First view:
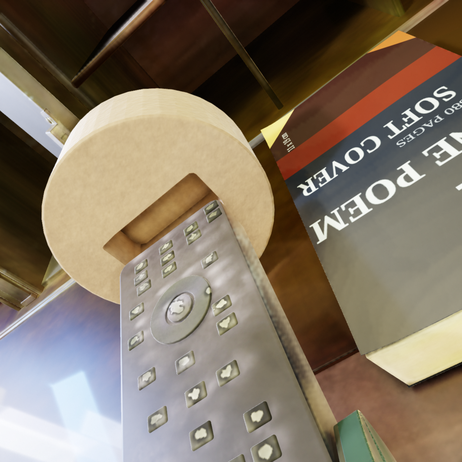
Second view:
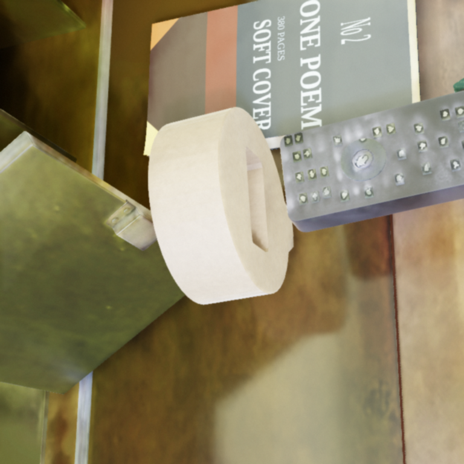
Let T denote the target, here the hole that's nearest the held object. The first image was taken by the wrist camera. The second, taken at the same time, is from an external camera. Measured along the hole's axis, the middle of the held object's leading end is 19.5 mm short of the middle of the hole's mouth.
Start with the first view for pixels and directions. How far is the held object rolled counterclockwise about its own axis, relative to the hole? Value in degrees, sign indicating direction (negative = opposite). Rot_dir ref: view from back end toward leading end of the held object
-3
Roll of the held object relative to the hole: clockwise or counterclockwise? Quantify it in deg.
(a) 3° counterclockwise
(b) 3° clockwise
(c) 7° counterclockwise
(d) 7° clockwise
b
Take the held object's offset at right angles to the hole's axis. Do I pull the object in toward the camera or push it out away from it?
Push it out away from the camera, 1.0 mm.
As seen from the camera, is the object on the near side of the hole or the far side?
near
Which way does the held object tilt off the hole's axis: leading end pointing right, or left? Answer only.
left
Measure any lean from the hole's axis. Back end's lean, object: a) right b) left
a
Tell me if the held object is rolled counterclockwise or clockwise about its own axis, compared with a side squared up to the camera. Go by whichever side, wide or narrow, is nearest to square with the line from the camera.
counterclockwise
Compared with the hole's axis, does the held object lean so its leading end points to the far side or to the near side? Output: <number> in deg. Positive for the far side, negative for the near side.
0
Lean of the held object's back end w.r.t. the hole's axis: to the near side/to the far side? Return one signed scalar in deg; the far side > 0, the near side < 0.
0
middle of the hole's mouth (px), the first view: [164, 227]
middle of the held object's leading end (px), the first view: [182, 246]
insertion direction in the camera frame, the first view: [-0.18, -0.55, 0.82]
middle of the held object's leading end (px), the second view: [288, 185]
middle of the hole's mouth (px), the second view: [257, 199]
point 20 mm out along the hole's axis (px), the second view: [288, 193]
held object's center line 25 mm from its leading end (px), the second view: [328, 176]
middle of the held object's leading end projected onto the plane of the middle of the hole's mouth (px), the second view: [258, 192]
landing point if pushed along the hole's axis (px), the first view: [179, 224]
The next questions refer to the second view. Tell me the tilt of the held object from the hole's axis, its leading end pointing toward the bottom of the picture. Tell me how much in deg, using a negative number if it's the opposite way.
1
